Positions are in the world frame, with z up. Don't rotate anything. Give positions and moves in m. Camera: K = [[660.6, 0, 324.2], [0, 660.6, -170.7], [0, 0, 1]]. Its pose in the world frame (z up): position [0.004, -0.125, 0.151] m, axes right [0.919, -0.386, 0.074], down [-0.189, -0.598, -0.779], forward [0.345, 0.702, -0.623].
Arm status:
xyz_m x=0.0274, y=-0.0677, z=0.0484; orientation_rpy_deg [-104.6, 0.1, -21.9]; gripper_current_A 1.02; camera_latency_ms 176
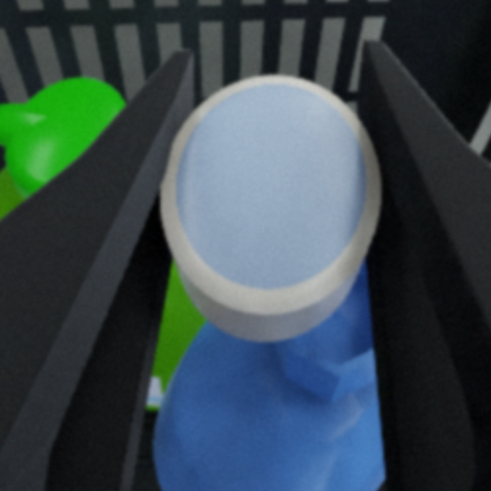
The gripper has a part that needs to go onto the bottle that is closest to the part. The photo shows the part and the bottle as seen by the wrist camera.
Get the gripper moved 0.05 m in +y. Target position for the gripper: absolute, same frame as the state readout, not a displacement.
x=0.0274, y=-0.0177, z=0.0484
